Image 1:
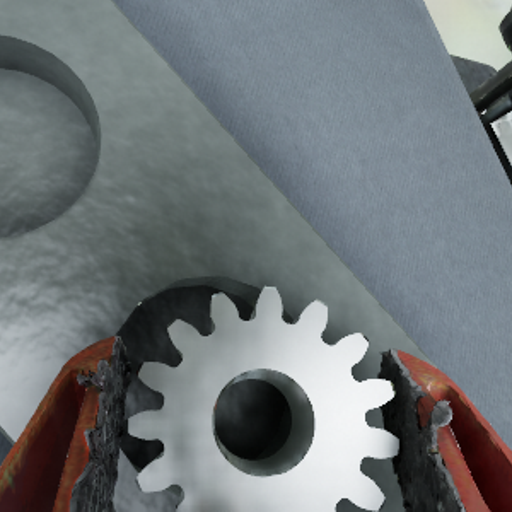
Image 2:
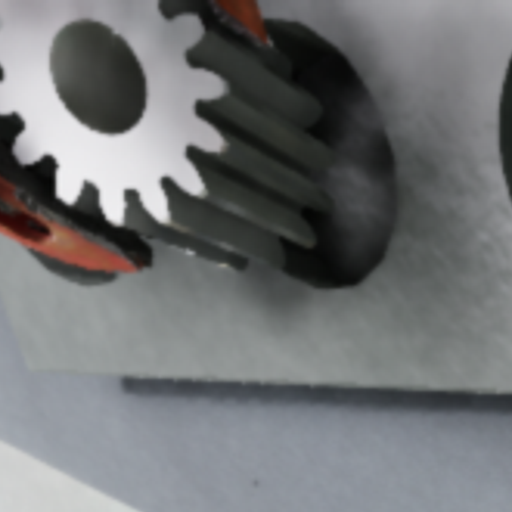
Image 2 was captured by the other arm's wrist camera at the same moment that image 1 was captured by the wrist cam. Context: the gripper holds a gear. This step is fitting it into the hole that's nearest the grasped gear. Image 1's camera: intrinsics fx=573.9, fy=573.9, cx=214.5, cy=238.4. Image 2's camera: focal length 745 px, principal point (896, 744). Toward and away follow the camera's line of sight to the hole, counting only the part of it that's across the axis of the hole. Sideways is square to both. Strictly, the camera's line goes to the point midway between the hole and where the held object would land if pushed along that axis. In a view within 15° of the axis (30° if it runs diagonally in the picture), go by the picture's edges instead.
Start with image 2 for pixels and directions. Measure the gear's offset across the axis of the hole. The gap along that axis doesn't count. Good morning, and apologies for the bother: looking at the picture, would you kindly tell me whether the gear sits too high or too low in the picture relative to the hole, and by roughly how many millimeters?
Too low, by 2.1 mm

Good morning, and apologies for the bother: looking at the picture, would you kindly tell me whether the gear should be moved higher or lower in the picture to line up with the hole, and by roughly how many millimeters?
Higher, by 2.1 mm

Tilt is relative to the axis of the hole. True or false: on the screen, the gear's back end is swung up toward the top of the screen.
True

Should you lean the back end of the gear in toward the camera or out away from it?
away

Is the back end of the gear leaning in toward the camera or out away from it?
toward

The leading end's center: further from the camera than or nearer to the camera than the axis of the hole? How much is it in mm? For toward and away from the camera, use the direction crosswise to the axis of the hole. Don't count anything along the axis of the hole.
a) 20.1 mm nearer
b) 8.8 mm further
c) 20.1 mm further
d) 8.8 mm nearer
b

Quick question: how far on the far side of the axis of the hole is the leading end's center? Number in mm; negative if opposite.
8.8

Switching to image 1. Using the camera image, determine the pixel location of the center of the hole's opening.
(213, 383)

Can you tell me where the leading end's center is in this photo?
(252, 418)

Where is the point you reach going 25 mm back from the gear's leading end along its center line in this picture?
(263, 421)

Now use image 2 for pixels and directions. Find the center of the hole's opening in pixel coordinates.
(302, 162)

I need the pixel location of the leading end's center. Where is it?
(231, 151)

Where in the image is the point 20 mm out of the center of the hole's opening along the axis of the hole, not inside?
(197, 127)

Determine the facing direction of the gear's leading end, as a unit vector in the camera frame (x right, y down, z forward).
[0.02, -0.28, 0.96]

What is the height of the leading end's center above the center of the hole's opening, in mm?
7.2 mm

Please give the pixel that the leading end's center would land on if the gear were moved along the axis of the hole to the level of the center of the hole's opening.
(267, 162)

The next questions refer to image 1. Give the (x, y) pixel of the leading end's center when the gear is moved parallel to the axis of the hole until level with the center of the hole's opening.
(242, 415)
